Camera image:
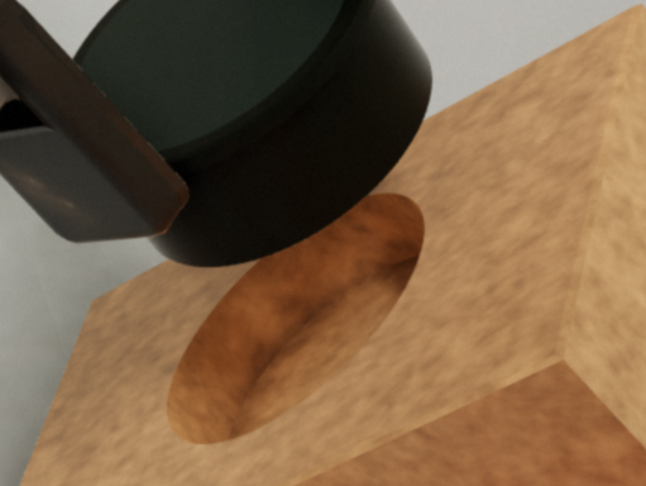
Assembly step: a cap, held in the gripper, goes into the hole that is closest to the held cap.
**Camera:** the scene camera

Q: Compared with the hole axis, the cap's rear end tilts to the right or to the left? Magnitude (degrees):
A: right, 6°
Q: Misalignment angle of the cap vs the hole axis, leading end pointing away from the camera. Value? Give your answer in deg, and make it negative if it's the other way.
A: 11
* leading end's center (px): (284, 144)
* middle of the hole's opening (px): (293, 316)
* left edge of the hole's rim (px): (172, 430)
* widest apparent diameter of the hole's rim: 332 px
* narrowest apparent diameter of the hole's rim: 134 px
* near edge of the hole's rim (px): (339, 369)
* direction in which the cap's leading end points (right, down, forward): [0.53, 0.65, 0.54]
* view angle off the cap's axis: 58°
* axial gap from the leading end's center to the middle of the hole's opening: 18.7 mm
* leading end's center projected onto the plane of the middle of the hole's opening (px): (374, 239)
